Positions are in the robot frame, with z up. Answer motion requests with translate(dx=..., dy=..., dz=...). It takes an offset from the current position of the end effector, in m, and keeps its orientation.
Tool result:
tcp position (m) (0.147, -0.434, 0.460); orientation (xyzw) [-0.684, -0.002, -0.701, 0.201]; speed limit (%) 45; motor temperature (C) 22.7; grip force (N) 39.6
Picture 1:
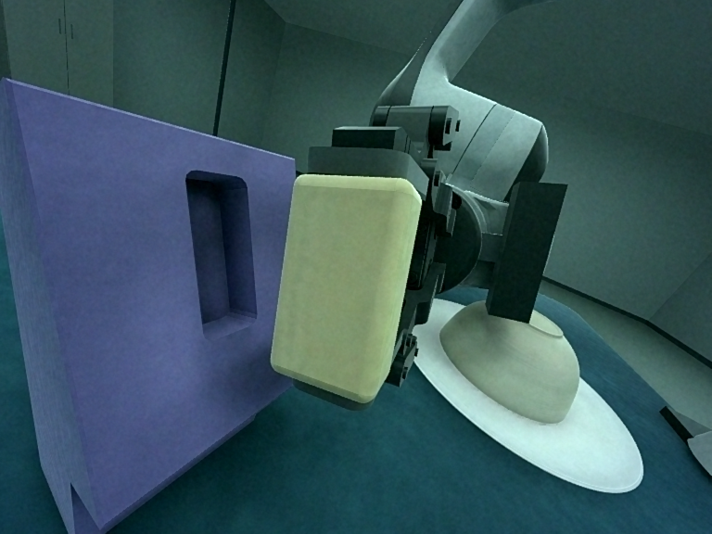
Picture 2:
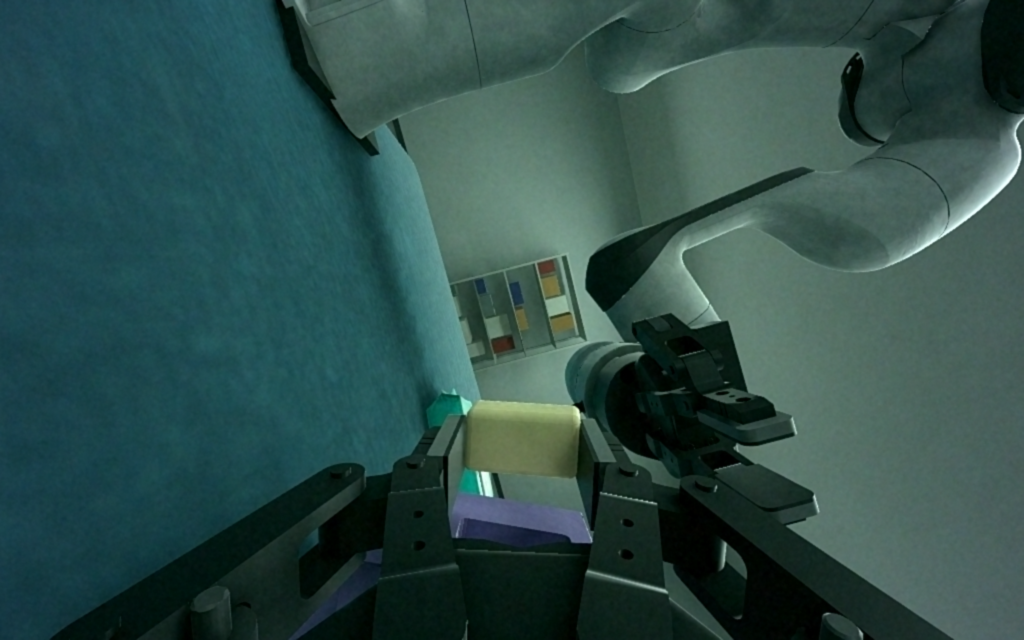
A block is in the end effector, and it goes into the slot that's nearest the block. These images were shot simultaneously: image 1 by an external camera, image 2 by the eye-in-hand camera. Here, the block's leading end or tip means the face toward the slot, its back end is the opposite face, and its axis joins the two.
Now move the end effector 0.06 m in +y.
translate(dx=0.000, dy=0.060, dz=0.000)

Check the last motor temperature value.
22.7 C
